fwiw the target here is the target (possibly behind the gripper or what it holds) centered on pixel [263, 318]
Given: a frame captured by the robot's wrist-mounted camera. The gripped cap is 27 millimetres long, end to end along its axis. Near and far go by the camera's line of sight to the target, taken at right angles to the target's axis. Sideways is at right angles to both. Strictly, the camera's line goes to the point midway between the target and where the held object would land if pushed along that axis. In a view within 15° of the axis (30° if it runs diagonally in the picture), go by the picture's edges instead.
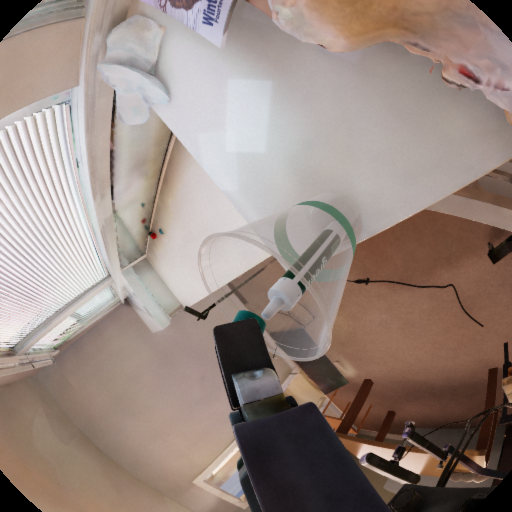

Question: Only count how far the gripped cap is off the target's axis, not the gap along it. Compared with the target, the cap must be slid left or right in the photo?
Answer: Right

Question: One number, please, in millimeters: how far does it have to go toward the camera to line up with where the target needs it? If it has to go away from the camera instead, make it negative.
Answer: -5 mm

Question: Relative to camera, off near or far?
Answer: Near

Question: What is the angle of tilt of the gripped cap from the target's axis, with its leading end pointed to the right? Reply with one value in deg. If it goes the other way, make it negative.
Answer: -18

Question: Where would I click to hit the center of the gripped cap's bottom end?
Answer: (251, 319)

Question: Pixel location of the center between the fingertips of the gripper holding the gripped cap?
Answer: (234, 334)

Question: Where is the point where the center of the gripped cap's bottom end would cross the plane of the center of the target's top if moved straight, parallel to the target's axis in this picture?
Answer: (260, 310)
